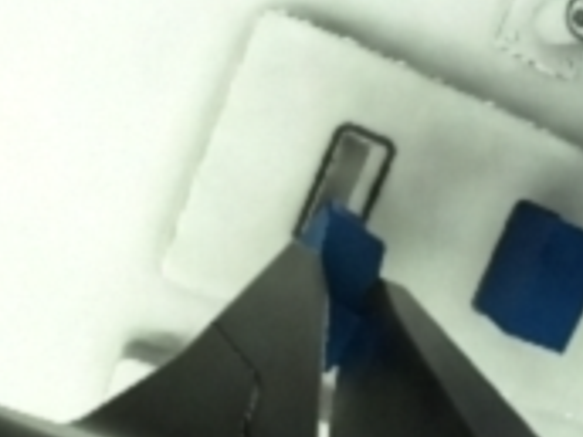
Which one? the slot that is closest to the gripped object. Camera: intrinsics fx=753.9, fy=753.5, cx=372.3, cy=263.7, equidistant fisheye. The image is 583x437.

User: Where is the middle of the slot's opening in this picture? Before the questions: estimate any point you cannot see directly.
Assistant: (344, 193)
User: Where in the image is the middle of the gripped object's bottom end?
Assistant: (313, 251)
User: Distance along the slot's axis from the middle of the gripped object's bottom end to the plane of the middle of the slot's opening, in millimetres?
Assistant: Hard to tell when looking along the axis: roughly 0 to 12 mm. A look from the side would help.
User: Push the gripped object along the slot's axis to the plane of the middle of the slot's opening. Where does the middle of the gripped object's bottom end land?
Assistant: (307, 238)
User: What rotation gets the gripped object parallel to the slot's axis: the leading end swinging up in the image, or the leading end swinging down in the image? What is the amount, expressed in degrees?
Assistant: Can't tell exactly from this view: probably between 9° up and 26° down. I'd look again from closer, or from another side.
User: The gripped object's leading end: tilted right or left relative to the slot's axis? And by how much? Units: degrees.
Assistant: Can't tell exactly from this view: probably between 6° left and 29° right. A closer look or another angle would help.
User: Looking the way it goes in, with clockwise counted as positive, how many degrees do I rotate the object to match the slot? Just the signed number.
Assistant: -12
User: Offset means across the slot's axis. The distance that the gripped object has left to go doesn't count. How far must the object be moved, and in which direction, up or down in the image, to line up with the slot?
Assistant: 8 mm up
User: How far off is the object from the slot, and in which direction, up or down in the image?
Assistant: 8 mm down
